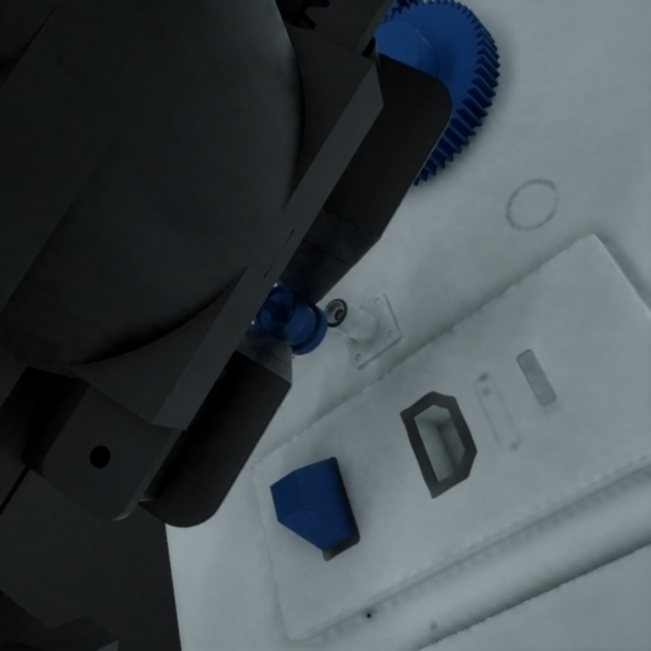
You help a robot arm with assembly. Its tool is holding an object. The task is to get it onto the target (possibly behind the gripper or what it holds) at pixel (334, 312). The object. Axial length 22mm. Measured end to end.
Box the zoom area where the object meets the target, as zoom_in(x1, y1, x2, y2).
zoom_in(240, 250, 400, 410)
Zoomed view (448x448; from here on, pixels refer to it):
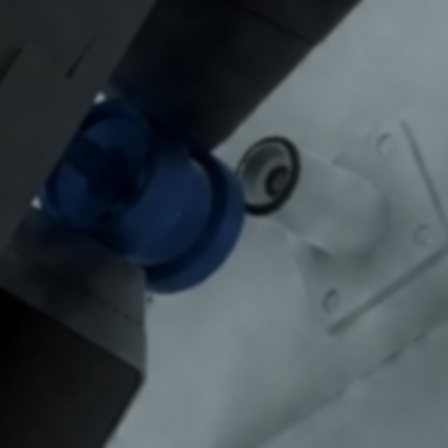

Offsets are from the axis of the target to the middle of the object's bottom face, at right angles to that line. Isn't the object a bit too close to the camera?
No

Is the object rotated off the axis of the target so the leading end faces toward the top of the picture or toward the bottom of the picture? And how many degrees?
7° down

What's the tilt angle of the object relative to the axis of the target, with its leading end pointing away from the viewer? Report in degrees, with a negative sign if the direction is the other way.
7

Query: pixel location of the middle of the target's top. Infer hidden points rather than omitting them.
(263, 174)

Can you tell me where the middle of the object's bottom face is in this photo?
(183, 225)

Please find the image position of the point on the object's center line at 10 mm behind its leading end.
(126, 185)

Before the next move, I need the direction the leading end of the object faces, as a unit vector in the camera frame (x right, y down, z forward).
[0.51, 0.38, 0.77]

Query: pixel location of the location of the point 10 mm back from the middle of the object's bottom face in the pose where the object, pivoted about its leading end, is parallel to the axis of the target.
(111, 193)

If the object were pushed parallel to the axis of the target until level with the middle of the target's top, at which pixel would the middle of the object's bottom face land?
(220, 242)
